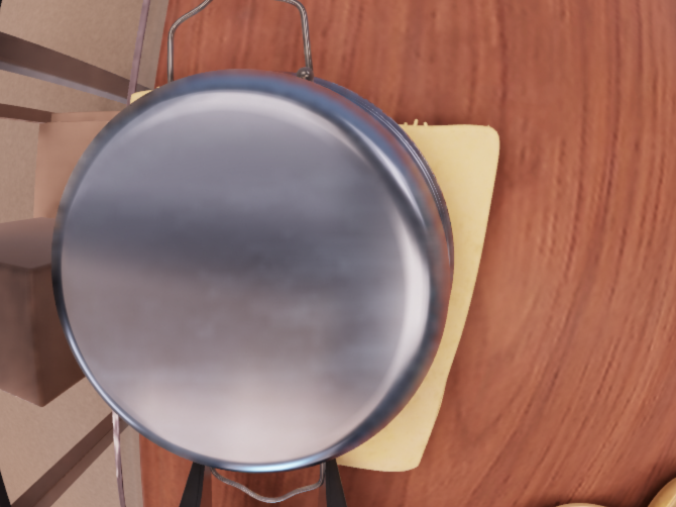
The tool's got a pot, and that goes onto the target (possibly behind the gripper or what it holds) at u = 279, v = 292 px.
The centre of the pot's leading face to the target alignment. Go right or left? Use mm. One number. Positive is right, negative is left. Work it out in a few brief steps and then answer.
Leading end at (257, 265), target at (279, 292)
Gap along the axis ≈ 3.9 mm
Pushed straight on, it lands at (260, 263)
Its miss has a component of 19.4 px left
Scale that way ≈ 3.68 px/mm
Offset = 19.4 / 3.68 = 5.3 mm
Answer: 5.3
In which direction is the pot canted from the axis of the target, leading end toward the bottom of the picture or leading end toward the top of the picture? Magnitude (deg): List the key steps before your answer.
Leading end at (257, 265)
30 mm back along its center line: (217, 297)
If it were straight, that would be at (220, 294)
The difference has a component of 3.3 px toward the bottom of the picture
At about 5.13 px/mm, that's 3.3 / 5.13 = 0.6 mm
Its tail end leans asin(0.6 / 30) = 1° that way, so its leading end points toward the top of the picture
Answer: Up, 1 degree
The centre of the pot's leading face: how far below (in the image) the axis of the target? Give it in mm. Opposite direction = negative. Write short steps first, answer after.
Leading end at (257, 265), target at (279, 292)
Gap along the axis ≈ 3.9 mm
Pushed straight on, it lands at (260, 263)
Its miss has a component of 28.3 px toward the top of the picture
Scale that way ≈ 3.67 px/mm
Offset = 28.3 / 3.67 = 7.7 mm
Answer: -7.7
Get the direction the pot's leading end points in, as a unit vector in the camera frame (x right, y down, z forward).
[0.21, -0.23, 0.95]
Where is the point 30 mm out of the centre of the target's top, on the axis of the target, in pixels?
(252, 328)
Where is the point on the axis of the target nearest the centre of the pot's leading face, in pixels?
(277, 296)
